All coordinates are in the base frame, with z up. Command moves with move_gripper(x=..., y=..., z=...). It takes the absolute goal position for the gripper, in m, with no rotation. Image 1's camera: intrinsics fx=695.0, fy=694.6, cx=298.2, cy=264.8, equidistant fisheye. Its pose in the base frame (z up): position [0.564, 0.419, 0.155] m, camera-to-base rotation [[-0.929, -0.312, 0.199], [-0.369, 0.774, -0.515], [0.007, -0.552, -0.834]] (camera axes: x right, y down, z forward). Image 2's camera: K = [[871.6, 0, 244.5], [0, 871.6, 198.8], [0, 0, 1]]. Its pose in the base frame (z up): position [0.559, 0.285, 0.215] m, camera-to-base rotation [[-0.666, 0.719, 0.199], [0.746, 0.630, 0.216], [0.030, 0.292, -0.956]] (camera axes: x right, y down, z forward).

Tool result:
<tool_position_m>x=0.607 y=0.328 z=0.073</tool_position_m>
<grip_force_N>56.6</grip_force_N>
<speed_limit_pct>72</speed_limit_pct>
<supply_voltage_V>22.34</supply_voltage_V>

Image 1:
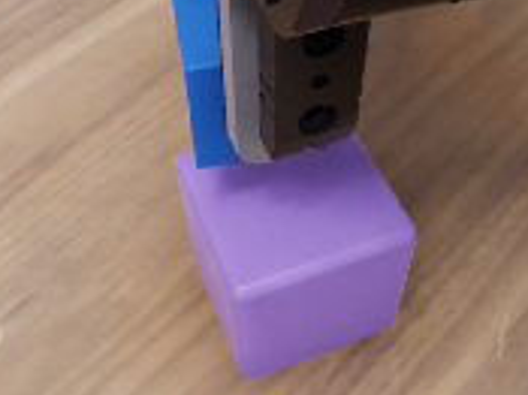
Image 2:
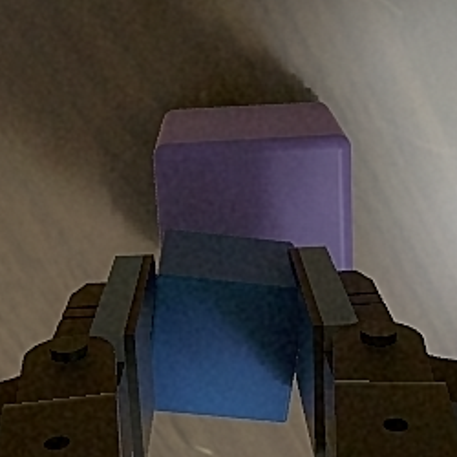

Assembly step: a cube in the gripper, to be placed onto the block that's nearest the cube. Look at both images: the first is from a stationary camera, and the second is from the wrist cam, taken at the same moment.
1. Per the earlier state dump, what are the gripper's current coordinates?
x=0.607 y=0.328 z=0.073

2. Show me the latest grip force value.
56.6 N

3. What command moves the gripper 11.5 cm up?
move_gripper(x=0.607, y=0.328, z=0.188)
